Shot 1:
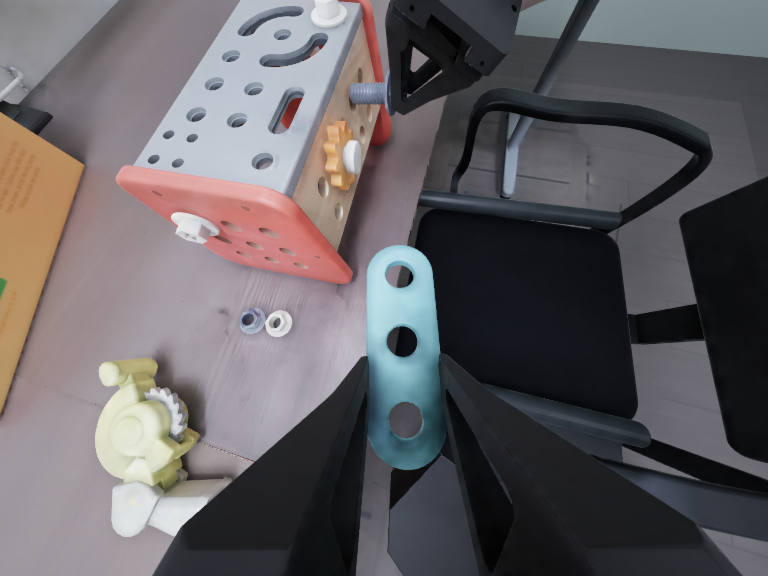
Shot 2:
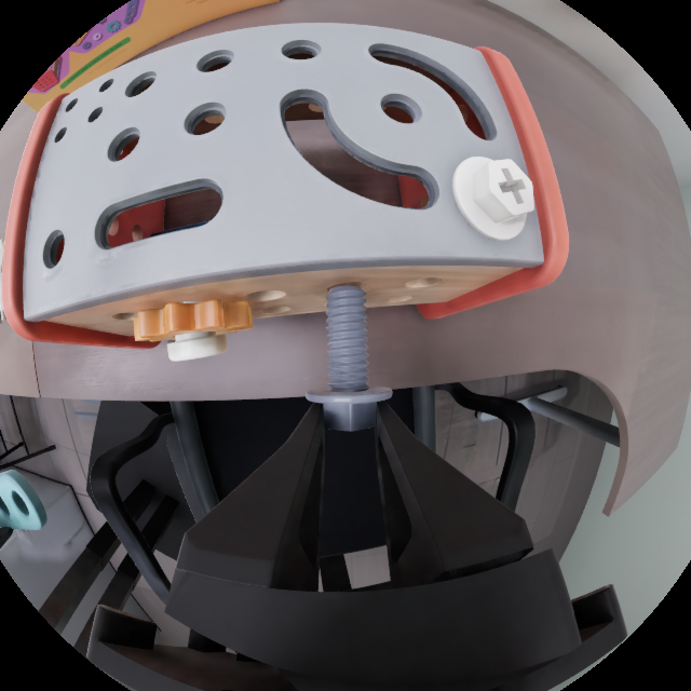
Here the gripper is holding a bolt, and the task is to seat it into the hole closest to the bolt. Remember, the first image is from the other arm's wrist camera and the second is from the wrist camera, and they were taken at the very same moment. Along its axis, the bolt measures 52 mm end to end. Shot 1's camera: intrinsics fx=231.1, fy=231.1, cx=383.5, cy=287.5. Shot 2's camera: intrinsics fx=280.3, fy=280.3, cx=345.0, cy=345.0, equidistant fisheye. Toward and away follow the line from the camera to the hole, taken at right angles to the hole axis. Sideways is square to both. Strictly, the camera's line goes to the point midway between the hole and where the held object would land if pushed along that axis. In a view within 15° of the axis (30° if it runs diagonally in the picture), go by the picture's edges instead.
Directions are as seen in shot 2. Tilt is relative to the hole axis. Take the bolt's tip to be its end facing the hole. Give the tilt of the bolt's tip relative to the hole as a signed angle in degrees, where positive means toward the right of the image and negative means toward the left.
+5°

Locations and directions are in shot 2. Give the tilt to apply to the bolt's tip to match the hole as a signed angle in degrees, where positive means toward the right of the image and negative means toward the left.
-5°

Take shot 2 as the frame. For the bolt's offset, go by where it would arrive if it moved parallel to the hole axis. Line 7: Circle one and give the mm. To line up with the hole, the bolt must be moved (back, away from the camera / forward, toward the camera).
Back, away from the camera, 9.8 mm

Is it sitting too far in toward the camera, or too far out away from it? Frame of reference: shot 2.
Too far in toward the camera
